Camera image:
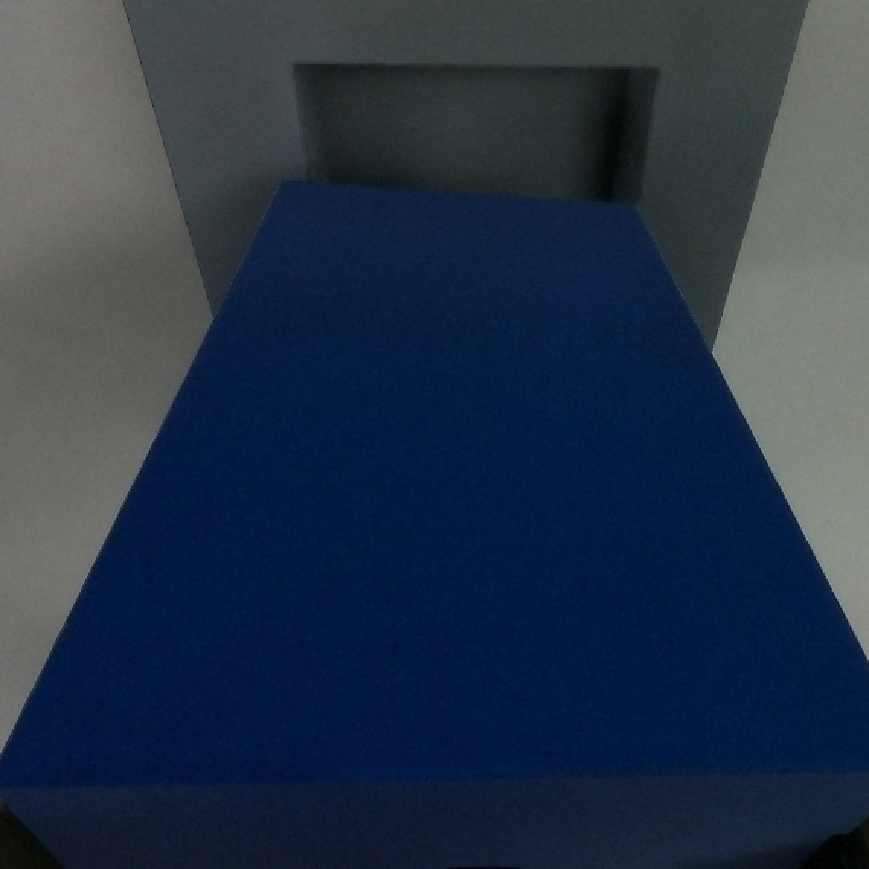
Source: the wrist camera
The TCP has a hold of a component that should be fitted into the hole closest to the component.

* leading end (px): x=454, y=341
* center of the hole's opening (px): x=477, y=239
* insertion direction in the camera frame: [-0.06, -0.65, 0.75]
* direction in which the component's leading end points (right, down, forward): [-0.05, -0.65, 0.75]
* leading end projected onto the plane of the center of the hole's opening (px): x=452, y=272
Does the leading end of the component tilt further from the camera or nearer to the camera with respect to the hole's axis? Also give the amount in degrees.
0.0°
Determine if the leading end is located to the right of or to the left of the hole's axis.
left
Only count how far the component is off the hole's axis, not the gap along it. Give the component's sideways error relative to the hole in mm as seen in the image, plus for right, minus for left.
-4 mm
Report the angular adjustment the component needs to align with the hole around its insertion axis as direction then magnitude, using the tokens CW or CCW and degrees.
CCW 3.9
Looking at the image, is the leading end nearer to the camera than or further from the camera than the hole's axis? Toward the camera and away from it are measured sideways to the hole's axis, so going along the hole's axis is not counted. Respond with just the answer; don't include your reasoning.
further
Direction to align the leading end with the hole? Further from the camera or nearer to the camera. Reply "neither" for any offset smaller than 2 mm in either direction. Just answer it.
nearer
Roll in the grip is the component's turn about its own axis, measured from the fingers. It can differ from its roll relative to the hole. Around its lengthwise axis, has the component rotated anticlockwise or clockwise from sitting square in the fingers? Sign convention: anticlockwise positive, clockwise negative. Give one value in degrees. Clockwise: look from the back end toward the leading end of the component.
-1.7
